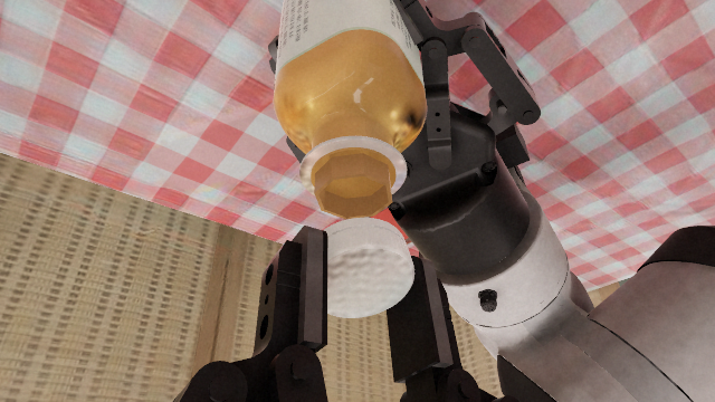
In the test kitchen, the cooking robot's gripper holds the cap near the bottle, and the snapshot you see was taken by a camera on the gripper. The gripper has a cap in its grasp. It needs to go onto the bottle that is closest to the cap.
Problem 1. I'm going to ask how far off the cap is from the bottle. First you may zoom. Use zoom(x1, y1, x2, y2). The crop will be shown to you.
zoom(260, 160, 450, 350)
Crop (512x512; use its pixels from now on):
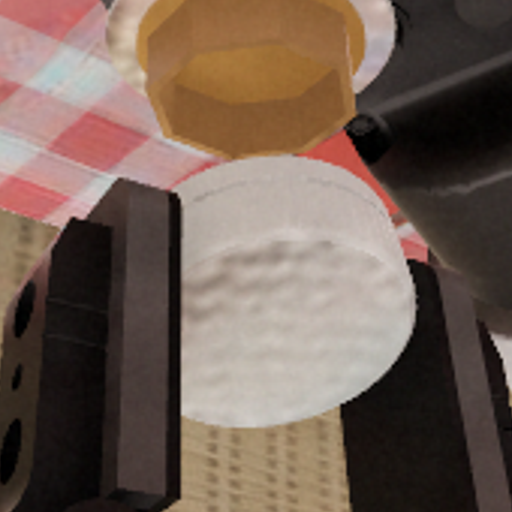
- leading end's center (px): [257, 260]
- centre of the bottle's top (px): [252, 104]
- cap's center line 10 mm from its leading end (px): [271, 319]
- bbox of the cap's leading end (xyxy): [118, 155, 391, 352]
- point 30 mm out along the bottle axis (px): [258, 298]
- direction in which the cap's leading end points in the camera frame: [-0.17, -0.61, 0.77]
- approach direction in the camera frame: [-0.03, -0.82, 0.58]
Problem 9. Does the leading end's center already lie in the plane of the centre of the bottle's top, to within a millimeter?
no
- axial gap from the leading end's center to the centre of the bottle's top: 2.45 cm
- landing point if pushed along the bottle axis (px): [253, 105]
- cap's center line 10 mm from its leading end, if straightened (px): [259, 332]
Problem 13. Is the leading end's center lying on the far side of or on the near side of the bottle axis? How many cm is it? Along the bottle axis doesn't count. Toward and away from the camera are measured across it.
far side, 0.03 cm
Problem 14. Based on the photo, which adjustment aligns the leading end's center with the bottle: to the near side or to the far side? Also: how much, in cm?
near side, 0.03 cm
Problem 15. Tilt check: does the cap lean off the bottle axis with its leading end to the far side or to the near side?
far side
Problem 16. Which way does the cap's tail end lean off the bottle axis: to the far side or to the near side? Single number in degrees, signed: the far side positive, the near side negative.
-16
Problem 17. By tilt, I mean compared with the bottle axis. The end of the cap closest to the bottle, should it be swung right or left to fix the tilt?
It should be swung right.
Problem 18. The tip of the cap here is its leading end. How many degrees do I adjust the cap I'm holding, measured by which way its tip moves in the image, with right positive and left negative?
9°
